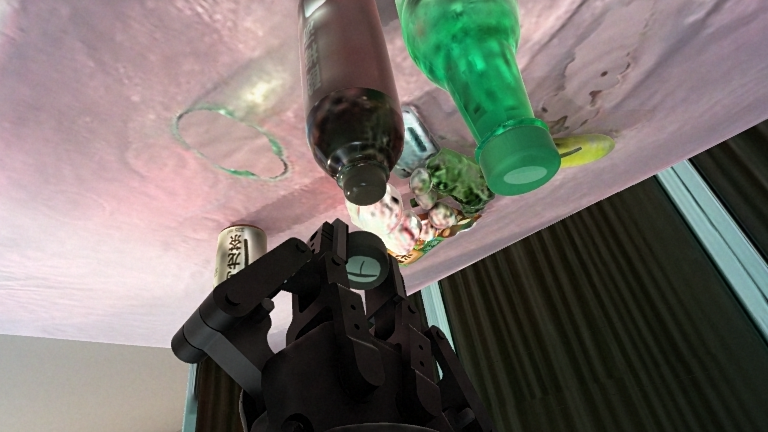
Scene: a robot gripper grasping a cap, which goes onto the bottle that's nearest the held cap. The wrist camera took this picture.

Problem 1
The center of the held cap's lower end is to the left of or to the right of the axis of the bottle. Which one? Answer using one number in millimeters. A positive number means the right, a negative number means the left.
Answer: -8
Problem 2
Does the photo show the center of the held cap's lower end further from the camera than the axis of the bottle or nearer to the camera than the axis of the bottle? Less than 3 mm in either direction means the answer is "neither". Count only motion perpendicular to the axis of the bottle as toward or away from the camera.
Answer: neither
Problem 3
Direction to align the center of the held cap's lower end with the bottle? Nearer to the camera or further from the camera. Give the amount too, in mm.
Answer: 1 mm nearer
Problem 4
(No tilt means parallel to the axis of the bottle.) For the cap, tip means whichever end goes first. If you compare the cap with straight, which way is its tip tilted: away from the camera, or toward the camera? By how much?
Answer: Away from the camera, 27 degrees
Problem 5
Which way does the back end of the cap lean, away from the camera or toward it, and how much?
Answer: Toward the camera, 27 degrees.
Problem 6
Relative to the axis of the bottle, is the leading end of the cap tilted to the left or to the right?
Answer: Right
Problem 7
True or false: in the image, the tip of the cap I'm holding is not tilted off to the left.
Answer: True
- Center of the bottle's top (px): [366, 197]
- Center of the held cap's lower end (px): [360, 252]
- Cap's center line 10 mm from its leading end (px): [361, 263]
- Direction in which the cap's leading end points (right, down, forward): [-0.08, -0.50, 0.86]
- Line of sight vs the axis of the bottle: 54°
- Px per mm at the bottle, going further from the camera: 1.0
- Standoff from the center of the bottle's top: 35 mm
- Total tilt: 27°
